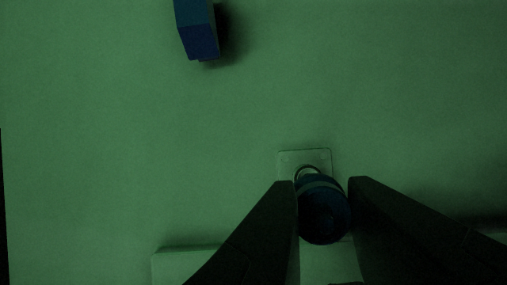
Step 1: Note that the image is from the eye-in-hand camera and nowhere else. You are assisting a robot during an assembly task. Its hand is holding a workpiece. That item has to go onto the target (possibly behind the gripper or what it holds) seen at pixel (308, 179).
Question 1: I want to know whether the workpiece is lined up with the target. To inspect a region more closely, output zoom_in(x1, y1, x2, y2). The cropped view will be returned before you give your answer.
zoom_in(280, 160, 380, 260)
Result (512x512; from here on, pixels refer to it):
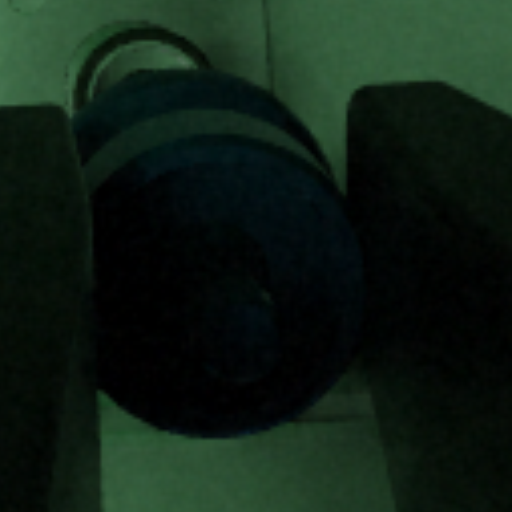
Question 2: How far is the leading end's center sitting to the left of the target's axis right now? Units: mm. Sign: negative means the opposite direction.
-0.5
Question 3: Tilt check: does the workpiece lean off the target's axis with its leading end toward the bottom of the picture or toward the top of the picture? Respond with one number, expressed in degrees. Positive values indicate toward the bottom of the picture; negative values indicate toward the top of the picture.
-7
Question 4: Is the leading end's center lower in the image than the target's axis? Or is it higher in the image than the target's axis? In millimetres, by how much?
lower, 4.2 mm
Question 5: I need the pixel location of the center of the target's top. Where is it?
(147, 101)
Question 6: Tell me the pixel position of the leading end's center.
(182, 210)
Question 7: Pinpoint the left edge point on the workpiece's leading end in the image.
(32, 210)
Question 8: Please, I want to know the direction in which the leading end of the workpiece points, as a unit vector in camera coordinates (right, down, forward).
[0.03, -0.11, 0.99]
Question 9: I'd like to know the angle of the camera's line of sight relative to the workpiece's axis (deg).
14°
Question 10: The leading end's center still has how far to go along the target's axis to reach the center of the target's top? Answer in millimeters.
Unclear when looking along the axis: about 8 to 23 mm. A look from the side would settle it.
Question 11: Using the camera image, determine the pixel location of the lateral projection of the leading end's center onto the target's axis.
(172, 124)
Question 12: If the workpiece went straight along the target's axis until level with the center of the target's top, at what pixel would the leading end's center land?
(156, 175)
